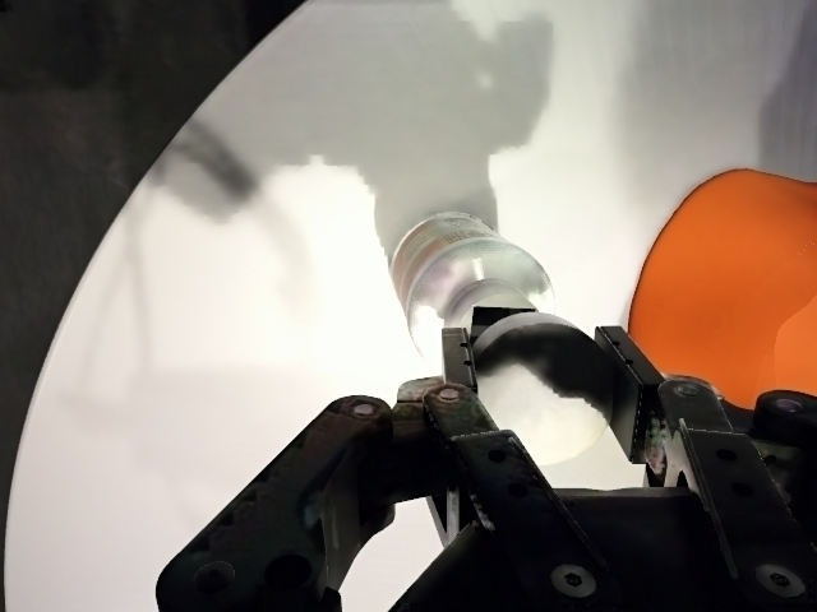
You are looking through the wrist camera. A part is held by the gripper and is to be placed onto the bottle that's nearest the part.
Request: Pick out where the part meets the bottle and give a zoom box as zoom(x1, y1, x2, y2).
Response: zoom(420, 240, 690, 510)
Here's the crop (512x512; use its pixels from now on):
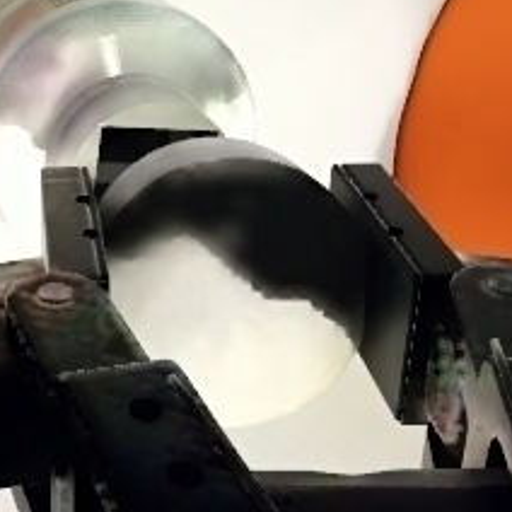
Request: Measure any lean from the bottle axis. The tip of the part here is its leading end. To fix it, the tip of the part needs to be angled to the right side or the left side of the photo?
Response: It needs to be angled to the left side.
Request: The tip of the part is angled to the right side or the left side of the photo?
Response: It is angled to the right side.
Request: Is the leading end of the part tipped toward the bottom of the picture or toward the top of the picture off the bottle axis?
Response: down
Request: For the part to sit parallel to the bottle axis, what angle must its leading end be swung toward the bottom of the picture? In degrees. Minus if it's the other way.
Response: -9
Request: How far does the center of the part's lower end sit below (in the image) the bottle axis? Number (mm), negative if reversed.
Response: 1
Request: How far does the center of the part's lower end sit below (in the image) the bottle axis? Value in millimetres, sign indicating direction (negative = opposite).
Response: 1
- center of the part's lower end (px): [210, 264]
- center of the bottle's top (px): [152, 186]
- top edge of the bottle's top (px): [157, 101]
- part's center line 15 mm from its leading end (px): [231, 295]
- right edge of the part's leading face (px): [340, 262]
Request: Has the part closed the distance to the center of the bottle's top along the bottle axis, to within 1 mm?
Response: no
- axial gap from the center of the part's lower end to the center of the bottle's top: 29 mm
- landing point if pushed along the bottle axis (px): [157, 194]
